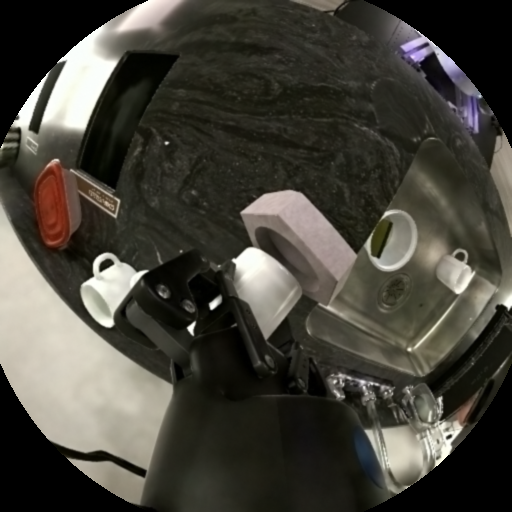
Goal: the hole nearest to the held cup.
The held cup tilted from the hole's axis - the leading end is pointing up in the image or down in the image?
Up
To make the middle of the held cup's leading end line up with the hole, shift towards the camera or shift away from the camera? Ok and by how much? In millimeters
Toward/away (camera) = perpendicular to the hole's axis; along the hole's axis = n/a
Hard to tell from this view: somewhere between 33.0 mm towards and 22.0 mm towards. A closer look or another angle would help.
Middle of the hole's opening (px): [285, 261]
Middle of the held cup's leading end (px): [274, 271]
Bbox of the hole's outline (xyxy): [254, 226, 319, 291]
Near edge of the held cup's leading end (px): [282, 263]
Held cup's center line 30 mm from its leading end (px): [252, 296]
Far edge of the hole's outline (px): [276, 269]
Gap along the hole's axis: 5.6 mm
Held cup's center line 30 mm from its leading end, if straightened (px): [250, 294]
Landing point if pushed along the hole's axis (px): [278, 267]
